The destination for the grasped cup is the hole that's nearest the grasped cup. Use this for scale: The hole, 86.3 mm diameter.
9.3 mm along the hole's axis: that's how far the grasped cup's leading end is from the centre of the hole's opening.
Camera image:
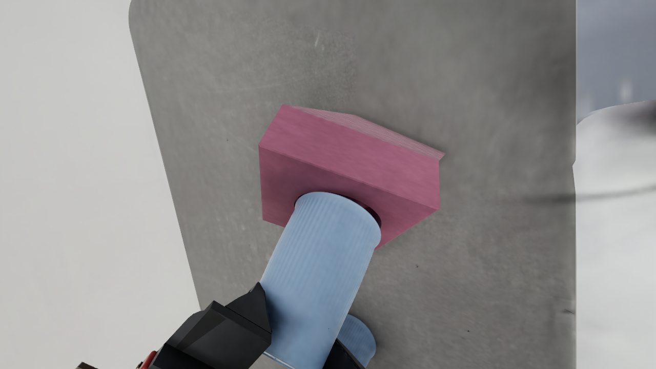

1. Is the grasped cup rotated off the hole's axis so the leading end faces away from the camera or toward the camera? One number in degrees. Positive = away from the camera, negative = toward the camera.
8
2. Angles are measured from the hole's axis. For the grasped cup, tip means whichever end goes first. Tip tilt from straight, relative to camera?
8° away from the camera.
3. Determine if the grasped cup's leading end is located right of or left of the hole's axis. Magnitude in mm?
right, 1.2 mm
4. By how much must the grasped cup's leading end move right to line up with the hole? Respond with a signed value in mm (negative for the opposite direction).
-1.2
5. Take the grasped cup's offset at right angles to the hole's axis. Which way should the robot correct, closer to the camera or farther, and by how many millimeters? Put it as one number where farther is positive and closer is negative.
+5.3 mm
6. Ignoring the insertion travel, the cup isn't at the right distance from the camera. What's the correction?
Move it farther from the camera.
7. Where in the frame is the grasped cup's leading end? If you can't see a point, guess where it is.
(335, 223)
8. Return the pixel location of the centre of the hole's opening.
(336, 217)
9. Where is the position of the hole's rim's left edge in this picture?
(294, 205)
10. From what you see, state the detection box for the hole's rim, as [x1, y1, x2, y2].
[294, 191, 381, 236]
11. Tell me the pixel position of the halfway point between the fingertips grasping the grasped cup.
(291, 309)
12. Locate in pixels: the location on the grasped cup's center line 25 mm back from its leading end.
(325, 246)
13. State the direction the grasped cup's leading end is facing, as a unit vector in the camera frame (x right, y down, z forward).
[0.37, -0.67, 0.64]
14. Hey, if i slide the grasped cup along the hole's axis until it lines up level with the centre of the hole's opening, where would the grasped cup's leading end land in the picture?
(338, 215)
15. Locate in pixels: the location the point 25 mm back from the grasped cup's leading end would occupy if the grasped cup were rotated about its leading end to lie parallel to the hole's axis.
(329, 249)
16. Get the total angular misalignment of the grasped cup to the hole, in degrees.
12°
